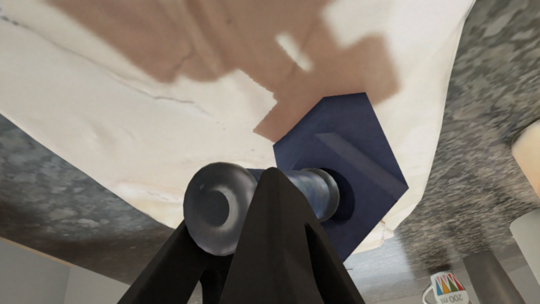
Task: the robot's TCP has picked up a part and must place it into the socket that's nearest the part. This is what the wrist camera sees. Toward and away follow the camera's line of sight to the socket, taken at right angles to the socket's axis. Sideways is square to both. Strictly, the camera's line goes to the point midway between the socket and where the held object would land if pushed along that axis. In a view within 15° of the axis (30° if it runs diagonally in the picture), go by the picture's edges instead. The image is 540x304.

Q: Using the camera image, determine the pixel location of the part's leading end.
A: (313, 195)
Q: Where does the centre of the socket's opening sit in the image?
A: (324, 198)
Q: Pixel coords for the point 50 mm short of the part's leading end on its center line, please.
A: (236, 205)
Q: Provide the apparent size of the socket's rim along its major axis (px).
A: 64 px
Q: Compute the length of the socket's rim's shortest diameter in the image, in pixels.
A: 56 px
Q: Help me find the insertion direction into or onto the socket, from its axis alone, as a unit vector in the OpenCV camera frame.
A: [0.54, -0.09, 0.84]
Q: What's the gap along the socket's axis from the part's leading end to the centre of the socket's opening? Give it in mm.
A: 5 mm
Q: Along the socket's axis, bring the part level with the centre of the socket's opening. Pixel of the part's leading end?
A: (319, 192)
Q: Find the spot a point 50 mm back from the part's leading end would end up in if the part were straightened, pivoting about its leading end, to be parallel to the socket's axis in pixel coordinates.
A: (227, 236)
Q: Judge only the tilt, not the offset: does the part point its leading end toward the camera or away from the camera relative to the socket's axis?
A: away
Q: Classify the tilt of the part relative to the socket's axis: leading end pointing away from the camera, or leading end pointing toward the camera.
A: away
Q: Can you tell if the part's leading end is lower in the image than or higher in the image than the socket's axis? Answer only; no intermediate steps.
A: higher
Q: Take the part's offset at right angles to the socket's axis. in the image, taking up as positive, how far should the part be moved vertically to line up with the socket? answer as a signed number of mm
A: -3 mm
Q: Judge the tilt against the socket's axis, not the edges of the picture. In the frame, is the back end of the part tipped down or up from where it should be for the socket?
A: up
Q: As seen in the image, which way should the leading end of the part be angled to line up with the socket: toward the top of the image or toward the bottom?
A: top
